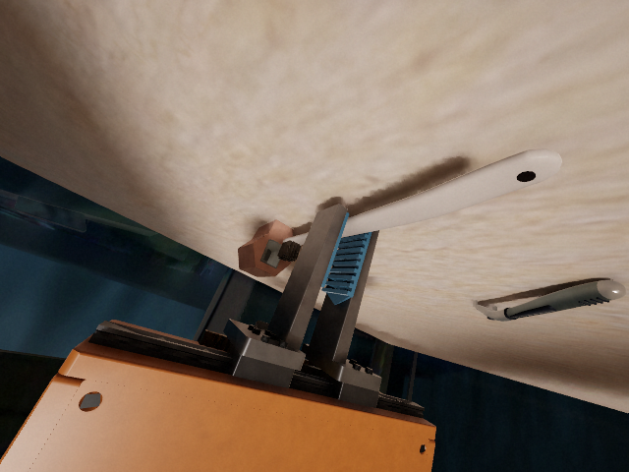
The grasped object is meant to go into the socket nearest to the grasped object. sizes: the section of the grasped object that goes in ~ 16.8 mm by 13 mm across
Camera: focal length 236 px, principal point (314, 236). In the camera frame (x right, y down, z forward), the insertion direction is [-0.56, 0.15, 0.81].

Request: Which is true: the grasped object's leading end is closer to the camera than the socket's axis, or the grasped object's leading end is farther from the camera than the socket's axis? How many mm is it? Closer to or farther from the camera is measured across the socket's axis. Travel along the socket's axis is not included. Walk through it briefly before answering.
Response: Leading end at (284, 251), socket at (273, 253)
Gap along the axis ≈ 19.7 mm
Pushed straight in, it lands at (274, 253)
Its miss has a component of 1.5 px farther from the camera
Scale that way ≈ 0.99 px/mm
Offset = 1.5 / 0.99 = 1.5 mm
Answer: 1.5 mm farther

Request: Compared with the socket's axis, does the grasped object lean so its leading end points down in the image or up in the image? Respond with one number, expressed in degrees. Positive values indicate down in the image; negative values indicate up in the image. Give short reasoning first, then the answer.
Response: Leading end at (284, 251)
50 mm back along its center line: (313, 243)
If it were straight, that would be at (317, 243)
The difference has a component of 1.5 px up in the image
At about 1.46 px/mm, that's 1.5 / 1.46 = 1.0 mm
Its tail end leans asin(1.0 / 50) = 1° that way, so its leading end points down in the image
Answer: 1

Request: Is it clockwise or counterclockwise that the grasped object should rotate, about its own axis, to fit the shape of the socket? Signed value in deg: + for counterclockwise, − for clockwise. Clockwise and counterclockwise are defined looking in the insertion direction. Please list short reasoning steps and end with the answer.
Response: Across its leading end, its midline runs from (281, 259) to (287, 242)
Matched to the socket, that would run from (280, 259) to (287, 242)
So it's rolled about 1° counterclockwise
Answer: -1

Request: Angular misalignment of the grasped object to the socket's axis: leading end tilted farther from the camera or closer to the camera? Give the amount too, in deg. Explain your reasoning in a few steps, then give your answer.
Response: If it were straight, the grasped object would be seen about 28° from end-on
It's seen about 24° from end-on
Its tail end leans 28 - 24 = 4° closer to the camera, so its leading end points farther from the camera
Answer: 4° farther
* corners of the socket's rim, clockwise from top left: (269, 239), (284, 247), (276, 267), (260, 259)
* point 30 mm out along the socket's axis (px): (288, 250)
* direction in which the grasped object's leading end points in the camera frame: [-0.51, 0.16, 0.84]
